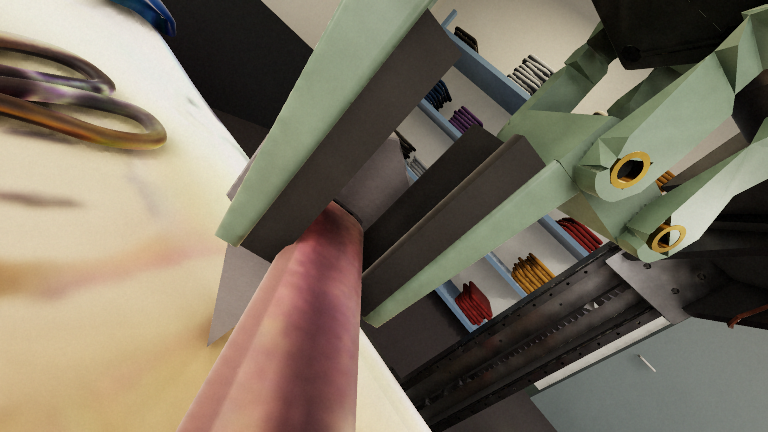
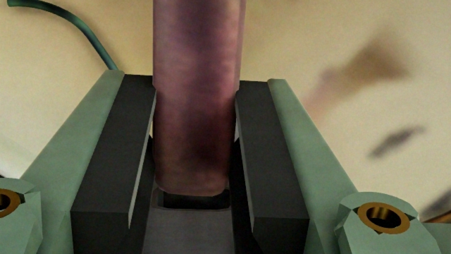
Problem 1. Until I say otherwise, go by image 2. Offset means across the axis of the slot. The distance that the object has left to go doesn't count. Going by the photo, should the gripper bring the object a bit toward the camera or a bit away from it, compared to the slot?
A bit away from the camera, 2.6 mm.

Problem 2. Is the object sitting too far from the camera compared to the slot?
No
